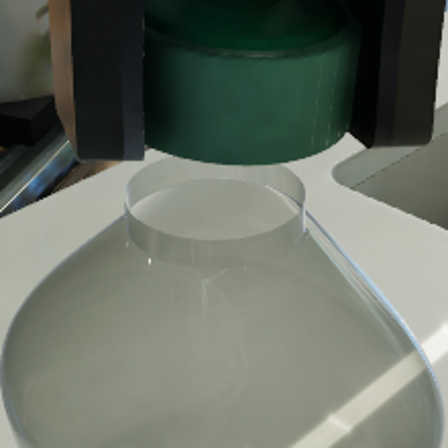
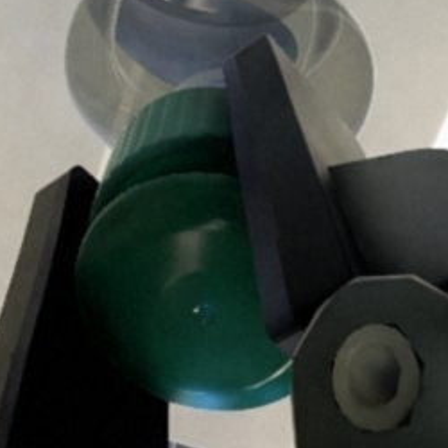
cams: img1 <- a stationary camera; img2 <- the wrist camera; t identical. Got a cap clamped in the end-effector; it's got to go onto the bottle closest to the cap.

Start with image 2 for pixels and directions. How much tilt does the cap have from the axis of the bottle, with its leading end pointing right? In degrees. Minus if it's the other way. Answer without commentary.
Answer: 4.4
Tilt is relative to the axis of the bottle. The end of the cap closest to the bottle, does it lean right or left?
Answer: It leans right.
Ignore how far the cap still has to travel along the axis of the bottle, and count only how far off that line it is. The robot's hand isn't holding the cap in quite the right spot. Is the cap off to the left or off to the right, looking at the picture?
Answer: It's off to the left.
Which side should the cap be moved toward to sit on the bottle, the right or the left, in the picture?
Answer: right
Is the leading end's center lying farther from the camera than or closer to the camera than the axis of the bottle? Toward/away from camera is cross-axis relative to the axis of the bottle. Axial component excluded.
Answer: Closer
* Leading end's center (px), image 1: (227,106)
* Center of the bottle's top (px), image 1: (215,221)
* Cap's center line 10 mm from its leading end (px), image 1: (233,26)
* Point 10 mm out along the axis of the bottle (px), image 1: (214,152)
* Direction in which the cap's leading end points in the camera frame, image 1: [-0.11, 0.80, 0.59]
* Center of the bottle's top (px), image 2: (224,132)
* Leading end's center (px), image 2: (212,184)
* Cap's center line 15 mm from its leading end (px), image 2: (207,263)
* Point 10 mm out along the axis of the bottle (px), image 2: (228,165)
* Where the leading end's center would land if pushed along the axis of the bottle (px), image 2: (209,123)
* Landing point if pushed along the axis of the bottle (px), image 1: (229,231)
